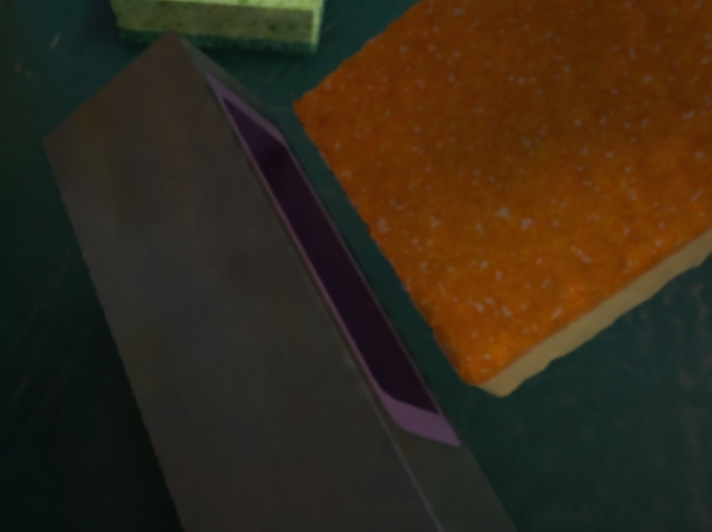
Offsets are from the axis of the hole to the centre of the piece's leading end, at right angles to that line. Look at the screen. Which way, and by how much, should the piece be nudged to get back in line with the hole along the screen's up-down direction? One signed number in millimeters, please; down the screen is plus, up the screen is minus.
-7 mm
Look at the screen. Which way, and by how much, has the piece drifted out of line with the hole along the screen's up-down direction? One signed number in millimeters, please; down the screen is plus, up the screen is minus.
+7 mm
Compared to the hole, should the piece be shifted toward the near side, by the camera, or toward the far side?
Toward the far side, 3 mm.
